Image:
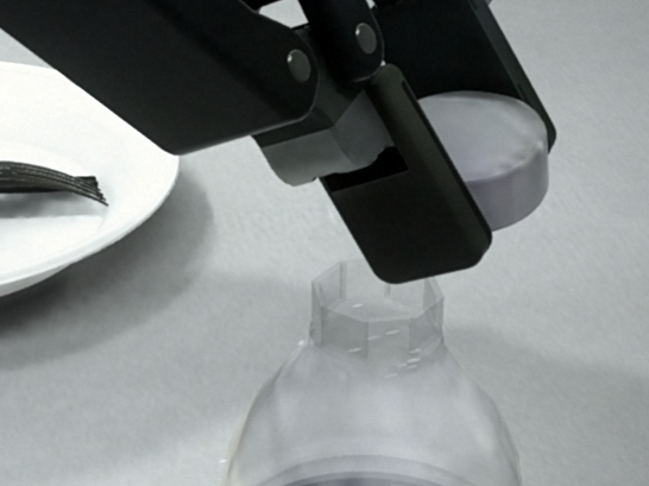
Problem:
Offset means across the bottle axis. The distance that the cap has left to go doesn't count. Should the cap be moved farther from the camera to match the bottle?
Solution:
No

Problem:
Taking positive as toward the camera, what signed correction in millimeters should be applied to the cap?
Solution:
+3 mm

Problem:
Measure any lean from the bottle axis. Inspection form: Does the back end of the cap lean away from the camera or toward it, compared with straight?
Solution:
The back end leans 7.6° toward the camera.

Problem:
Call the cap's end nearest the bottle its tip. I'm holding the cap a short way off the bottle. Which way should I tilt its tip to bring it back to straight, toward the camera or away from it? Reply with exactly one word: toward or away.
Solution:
toward

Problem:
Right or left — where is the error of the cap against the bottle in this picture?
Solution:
Right

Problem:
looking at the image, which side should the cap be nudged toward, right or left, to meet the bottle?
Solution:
left

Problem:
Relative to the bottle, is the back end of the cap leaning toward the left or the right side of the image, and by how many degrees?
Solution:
Toward the left side, 6.4 degrees

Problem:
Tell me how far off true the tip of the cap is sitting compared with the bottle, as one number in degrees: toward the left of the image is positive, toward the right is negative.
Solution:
-6.4°

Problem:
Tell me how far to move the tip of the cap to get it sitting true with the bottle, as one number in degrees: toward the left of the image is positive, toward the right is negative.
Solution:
6.4°
